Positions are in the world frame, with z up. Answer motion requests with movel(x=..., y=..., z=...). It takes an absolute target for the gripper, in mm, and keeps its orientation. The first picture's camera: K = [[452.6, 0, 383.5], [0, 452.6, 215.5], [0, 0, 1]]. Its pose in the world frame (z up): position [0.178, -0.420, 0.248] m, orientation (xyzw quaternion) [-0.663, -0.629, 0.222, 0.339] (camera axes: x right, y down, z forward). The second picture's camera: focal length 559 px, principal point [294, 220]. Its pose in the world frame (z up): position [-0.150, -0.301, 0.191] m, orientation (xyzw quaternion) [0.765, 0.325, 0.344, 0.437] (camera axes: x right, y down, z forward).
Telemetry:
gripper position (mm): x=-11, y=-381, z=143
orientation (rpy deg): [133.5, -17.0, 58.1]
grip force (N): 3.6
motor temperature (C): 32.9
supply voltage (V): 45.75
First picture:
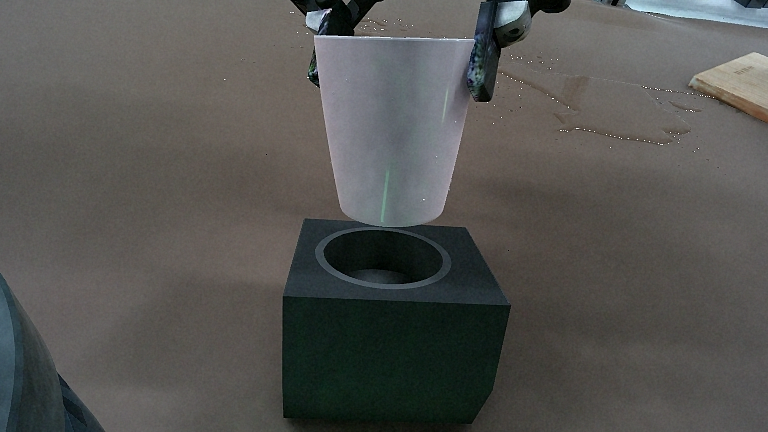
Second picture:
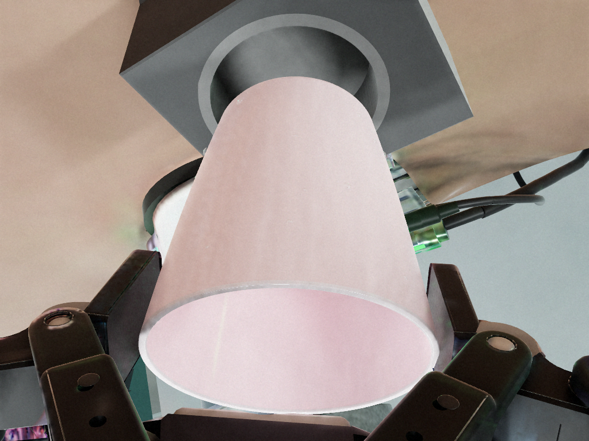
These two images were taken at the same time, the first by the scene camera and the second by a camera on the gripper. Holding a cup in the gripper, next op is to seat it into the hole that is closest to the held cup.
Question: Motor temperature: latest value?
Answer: 32.9 C

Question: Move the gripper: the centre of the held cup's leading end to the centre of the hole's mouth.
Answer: movel(x=1, y=-384, z=121)
